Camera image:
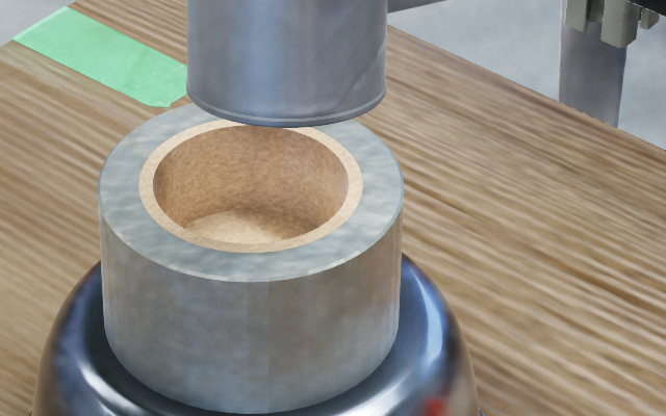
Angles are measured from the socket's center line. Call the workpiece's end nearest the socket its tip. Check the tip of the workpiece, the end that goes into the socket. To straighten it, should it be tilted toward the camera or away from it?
Away from it

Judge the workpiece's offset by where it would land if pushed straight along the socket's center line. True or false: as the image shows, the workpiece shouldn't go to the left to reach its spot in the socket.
False

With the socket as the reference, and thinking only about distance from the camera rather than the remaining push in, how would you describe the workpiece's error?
Closer to the camera than the target

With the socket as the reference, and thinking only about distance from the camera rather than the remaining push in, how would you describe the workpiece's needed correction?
Further from the camera

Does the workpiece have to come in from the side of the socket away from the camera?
No
